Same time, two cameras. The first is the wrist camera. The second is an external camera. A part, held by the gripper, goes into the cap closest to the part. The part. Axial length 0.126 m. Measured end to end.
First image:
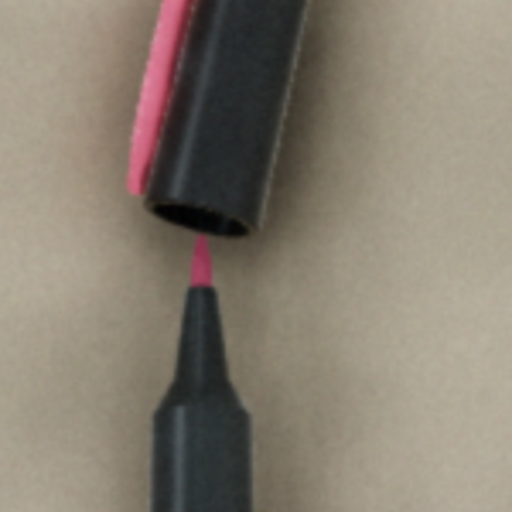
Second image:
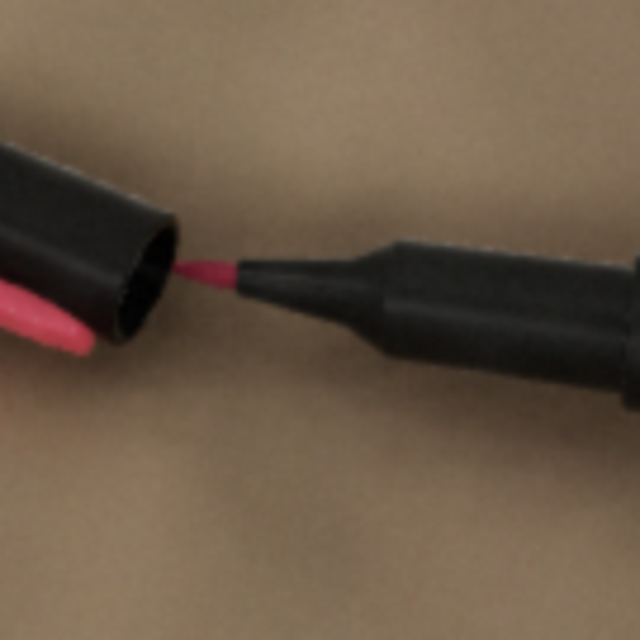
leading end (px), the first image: (201, 234)
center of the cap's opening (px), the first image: (200, 219)
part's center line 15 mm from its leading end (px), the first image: (201, 408)
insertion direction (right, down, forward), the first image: [0.24, -0.90, 0.37]
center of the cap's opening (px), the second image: (147, 280)
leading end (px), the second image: (171, 267)
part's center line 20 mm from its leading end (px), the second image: (456, 307)
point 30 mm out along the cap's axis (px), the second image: (548, 463)
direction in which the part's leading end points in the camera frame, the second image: [-0.93, -0.08, 0.36]
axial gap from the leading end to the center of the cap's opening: 2 mm
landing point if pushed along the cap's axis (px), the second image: (150, 258)
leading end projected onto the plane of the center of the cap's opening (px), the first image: (206, 215)

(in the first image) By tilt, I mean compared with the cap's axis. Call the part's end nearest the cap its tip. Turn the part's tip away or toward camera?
toward

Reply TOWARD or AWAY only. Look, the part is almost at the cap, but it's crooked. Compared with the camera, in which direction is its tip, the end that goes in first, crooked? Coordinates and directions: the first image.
AWAY

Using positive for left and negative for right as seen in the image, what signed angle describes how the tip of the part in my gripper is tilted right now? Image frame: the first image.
13°

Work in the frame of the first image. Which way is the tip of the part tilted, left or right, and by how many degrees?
Left, 13 degrees

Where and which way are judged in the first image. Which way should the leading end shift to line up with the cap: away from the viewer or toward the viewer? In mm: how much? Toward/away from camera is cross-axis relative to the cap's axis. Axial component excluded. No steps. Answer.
away, 2 mm

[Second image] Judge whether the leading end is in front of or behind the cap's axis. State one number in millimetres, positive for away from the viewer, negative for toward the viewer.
-1

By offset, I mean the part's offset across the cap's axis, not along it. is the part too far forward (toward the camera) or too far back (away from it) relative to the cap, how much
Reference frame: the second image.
too far forward, 1 mm
